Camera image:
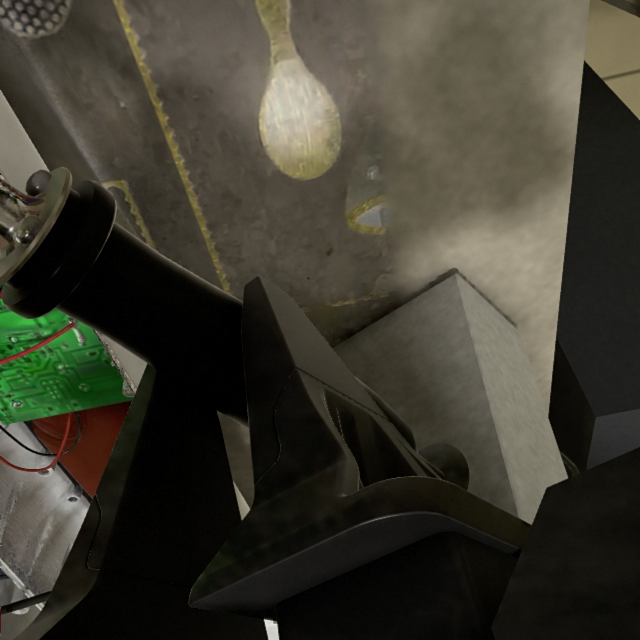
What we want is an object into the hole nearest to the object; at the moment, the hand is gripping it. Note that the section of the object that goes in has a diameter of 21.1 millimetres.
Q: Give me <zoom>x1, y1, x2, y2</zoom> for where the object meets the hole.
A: <zoom>320, 360, 600, 640</zoom>
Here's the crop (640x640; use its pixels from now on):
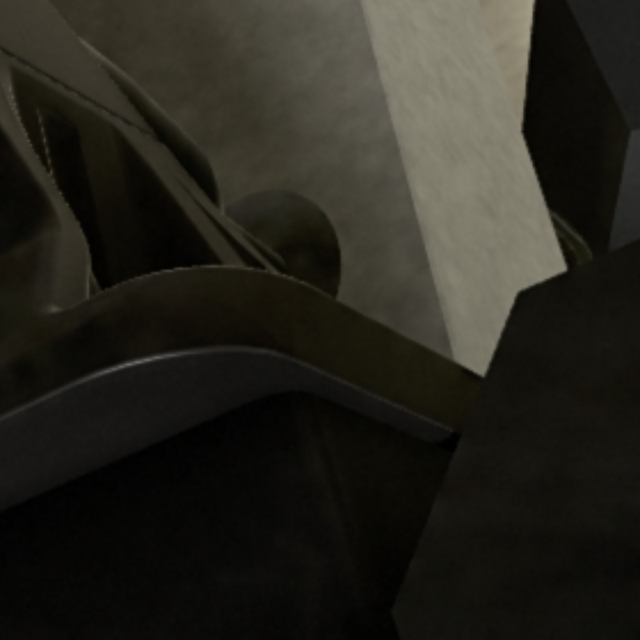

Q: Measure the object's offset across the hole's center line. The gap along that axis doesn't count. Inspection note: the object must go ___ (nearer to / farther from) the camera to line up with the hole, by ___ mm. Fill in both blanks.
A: Farther from, 15.5 mm

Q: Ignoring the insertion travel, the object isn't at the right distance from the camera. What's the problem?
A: It's too close to the camera.
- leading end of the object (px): (263, 279)
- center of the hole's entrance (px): (259, 279)
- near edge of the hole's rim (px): (327, 319)
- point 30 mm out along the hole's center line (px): (127, 202)
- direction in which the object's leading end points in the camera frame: [0.64, 0.48, 0.60]
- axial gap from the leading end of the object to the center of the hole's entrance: 17.8 mm
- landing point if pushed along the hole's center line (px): (339, 324)
